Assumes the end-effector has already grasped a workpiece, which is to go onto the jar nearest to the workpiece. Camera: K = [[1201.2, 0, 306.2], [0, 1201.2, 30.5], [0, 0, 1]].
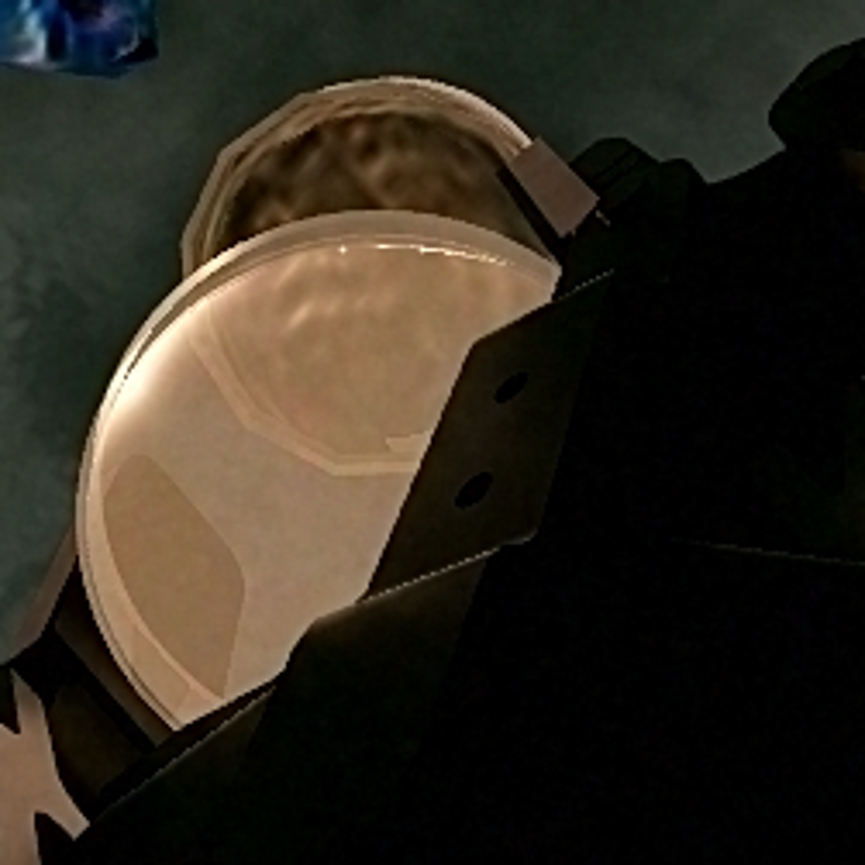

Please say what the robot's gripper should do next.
Tilt the workpiece's tail end 9° to the left and 11° toward the top of the picture, pivoting on its leading end. Move the workpiece 6.2 mm to the left and 16.3 mm toward the top of the picture. Then push it straight on.
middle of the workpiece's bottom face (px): (379,491)
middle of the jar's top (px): (367,278)
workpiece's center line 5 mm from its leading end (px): (380,517)
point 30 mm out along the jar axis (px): (330,315)
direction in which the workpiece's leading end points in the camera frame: [0.03, -0.13, 0.99]
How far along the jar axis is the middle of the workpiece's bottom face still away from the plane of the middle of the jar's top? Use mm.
Can't tell exactly from nearly end-on: probably 27 to 44 mm. A side view would settle it.
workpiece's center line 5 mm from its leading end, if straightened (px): (372,507)
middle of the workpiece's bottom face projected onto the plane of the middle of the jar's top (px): (414,404)
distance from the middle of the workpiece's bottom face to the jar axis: 17.4 mm
